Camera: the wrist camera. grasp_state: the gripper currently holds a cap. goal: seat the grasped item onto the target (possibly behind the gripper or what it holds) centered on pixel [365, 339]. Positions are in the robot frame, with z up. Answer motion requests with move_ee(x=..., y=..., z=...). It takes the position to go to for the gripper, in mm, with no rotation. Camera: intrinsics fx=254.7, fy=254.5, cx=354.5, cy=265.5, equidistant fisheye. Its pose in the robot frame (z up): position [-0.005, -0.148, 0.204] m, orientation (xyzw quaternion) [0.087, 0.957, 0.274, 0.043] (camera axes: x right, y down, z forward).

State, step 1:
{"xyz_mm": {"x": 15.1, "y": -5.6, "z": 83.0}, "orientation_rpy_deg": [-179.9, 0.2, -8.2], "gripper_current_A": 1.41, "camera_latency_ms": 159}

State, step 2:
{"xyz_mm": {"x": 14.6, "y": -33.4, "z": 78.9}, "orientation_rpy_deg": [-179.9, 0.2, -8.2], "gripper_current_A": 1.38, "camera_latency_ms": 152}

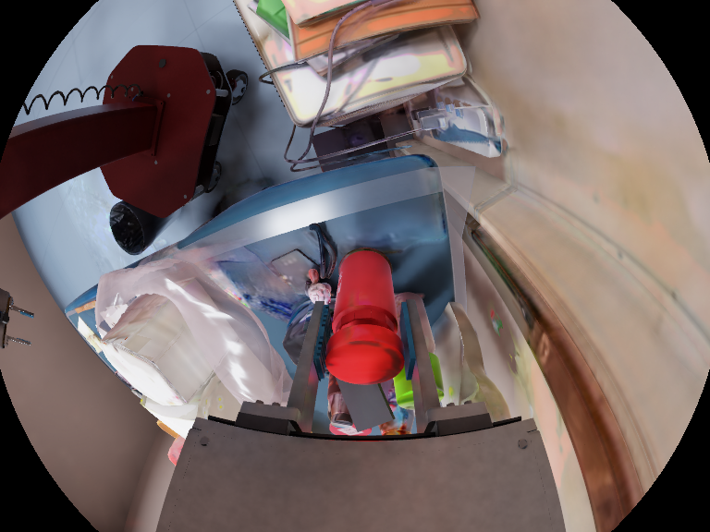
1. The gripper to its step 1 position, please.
move_ee(x=15.1, y=-5.6, z=83.0)
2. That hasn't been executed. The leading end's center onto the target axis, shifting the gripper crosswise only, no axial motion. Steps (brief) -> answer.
Now at {"x": 14.6, "y": -33.4, "z": 78.9}
Move by {"x": 1.7, "y": 9.2, "z": 0.0}
x: 14.6 + 1.7 = 16.3
y: -33.4 + 9.2 = -24.2
z: 78.9 + 0.0 = 78.9
Answer: move_ee(x=16.3, y=-24.2, z=78.9)
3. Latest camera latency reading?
152 ms
